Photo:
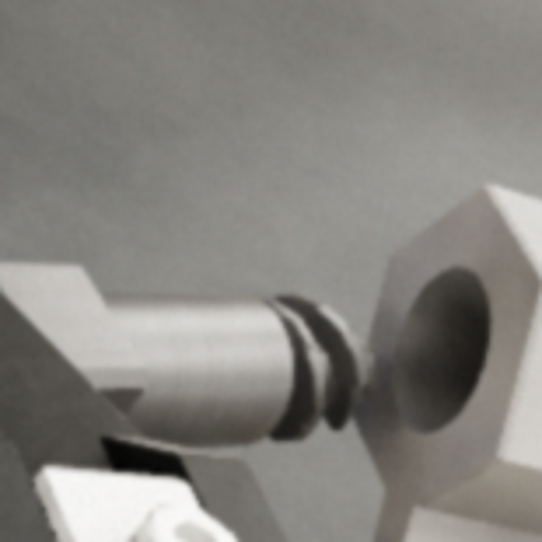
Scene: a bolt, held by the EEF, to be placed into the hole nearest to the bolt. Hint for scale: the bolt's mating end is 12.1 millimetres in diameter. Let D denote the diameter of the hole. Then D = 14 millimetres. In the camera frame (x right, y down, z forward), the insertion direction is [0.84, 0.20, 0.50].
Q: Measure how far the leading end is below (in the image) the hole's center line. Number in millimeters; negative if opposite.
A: 3.0

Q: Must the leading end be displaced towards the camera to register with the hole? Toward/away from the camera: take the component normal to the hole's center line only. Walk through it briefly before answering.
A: Leading end at (365, 367), hole at (440, 350)
Gap along the axis ≈ 2.2 mm
Pushed straight in, it lands at (387, 372)
Its miss has a component of 45.3 px away from the camera
Scale that way ≈ 6.18 px/mm
Offset = 45.3 / 6.18 = 7.3 mm
Answer: yes

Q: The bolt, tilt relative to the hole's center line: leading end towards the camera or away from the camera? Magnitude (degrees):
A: away, 21°

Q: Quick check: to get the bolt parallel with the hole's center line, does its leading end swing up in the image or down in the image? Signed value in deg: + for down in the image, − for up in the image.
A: 10

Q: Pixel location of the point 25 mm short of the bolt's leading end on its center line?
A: (149, 371)

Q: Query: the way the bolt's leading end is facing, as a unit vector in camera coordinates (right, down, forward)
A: [0.65, -0.04, 0.76]

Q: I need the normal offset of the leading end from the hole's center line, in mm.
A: 7.9 mm
